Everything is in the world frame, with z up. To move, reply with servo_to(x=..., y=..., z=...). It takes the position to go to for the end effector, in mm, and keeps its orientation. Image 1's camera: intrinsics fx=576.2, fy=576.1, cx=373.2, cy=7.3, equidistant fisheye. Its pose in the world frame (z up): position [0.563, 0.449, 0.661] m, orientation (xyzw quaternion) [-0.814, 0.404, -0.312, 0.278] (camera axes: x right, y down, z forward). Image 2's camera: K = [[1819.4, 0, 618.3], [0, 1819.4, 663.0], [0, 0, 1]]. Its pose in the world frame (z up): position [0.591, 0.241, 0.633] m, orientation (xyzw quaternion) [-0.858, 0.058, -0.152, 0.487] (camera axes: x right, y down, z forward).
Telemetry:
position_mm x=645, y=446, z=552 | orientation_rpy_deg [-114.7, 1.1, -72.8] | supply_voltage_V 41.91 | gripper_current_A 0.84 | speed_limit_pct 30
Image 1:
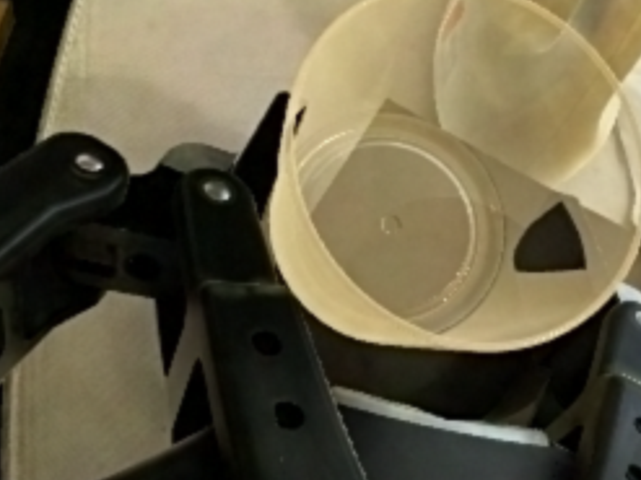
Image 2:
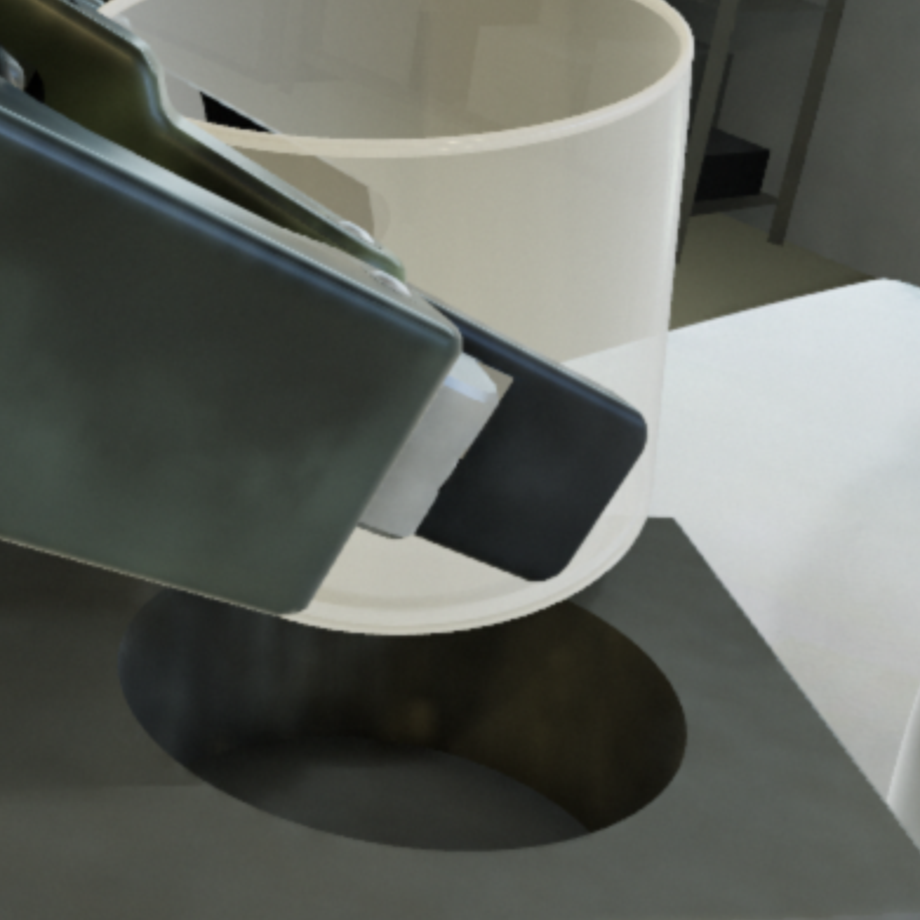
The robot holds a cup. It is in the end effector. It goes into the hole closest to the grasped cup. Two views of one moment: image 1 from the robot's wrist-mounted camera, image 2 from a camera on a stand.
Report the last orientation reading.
[-114.7, 1.1, -72.8]
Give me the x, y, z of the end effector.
x=645, y=446, z=552
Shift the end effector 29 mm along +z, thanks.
servo_to(x=645, y=446, z=581)
